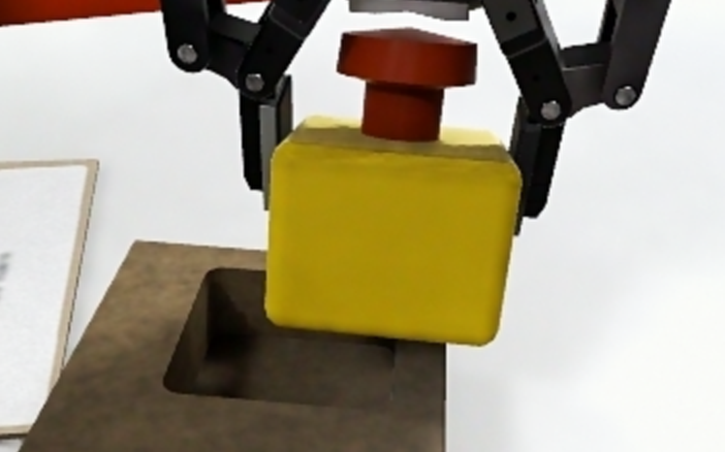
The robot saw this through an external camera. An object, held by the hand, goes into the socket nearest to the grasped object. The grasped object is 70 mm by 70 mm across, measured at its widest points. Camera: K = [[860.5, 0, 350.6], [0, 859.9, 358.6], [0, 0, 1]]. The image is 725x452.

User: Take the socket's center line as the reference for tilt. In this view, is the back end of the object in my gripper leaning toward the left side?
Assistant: No
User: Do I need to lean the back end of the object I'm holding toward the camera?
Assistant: Yes.
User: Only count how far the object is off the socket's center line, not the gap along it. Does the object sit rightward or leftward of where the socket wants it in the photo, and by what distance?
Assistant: Rightward, 30.4 mm
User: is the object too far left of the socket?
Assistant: no
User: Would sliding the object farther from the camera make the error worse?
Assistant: Yes
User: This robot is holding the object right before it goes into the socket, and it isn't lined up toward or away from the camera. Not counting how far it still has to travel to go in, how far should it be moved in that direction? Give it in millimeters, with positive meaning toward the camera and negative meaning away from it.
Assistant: +4.8 mm
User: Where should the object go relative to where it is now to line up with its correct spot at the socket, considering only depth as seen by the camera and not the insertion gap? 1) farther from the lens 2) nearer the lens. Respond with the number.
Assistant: 2
